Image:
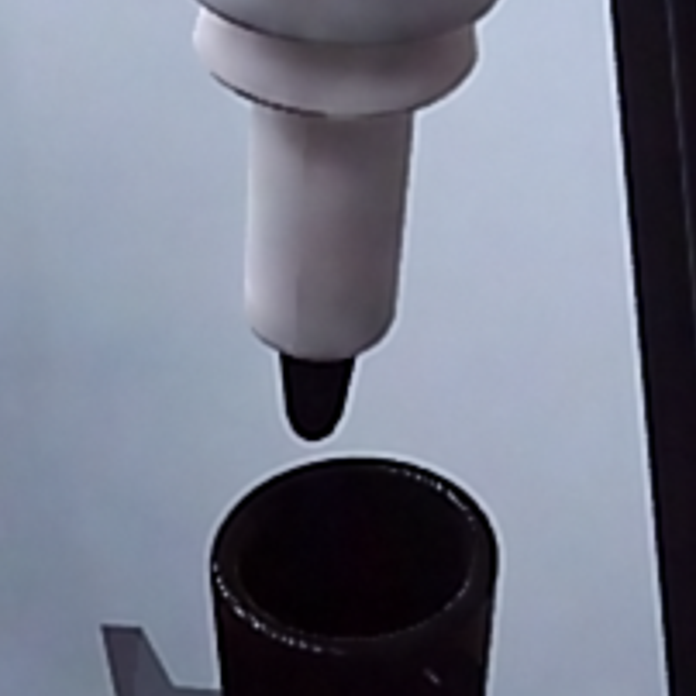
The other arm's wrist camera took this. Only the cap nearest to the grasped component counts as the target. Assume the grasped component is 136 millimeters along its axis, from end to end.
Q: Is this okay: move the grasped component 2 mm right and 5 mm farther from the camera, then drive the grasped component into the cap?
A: Not yet. That move goes the wrong way. Tilt the grasped component's back end 3° left, pivoting on its leading end. Move the grasped component 2 mm right and 5 mm closer to the camera. Then push it straight in.
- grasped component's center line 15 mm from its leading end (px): (328,189)
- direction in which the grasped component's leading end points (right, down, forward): [-0.11, 0.86, 0.50]
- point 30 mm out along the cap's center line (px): (360,11)
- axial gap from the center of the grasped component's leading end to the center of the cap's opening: 3 mm
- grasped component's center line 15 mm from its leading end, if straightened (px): (311,188)
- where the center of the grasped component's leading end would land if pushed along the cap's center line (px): (312,482)
